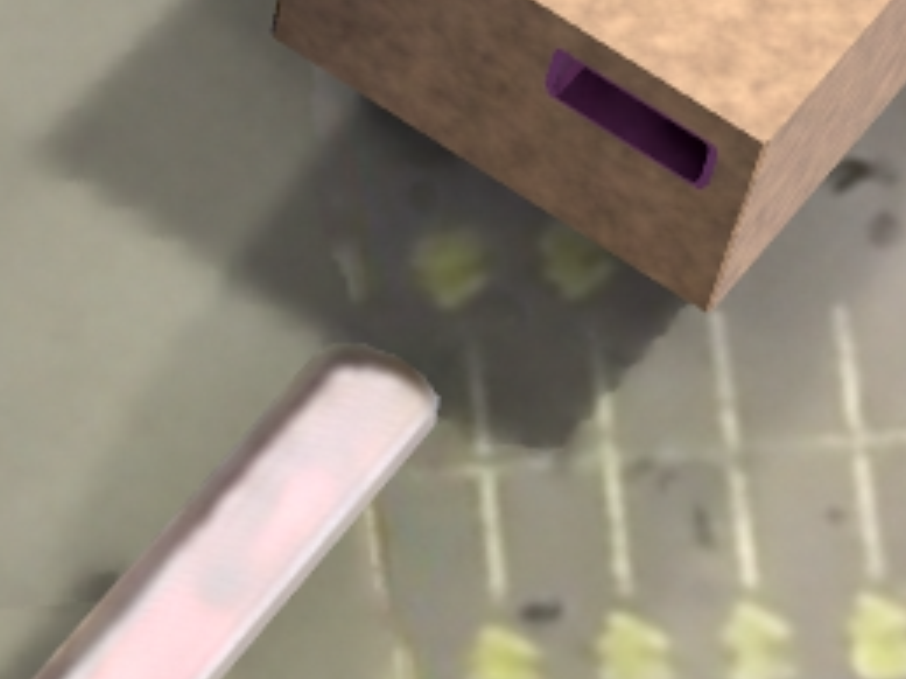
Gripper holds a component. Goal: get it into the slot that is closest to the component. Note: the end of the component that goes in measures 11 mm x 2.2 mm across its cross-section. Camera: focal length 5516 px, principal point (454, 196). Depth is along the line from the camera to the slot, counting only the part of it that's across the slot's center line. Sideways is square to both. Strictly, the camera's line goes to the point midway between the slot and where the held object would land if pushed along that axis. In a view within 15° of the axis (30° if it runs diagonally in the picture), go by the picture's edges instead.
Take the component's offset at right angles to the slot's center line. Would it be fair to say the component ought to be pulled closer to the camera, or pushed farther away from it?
pulled

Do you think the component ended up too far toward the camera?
No

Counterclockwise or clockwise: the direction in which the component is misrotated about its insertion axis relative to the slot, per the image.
counterclockwise

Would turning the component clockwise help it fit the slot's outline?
Yes.

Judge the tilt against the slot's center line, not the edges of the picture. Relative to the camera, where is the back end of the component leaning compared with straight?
Away from the camera

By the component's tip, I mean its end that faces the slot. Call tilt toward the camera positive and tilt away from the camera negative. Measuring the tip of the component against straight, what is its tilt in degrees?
+2.4°

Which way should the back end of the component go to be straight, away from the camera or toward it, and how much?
Toward the camera, 2.4 degrees.

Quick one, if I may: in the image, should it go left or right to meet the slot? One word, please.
right

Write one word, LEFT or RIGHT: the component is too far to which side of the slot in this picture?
LEFT
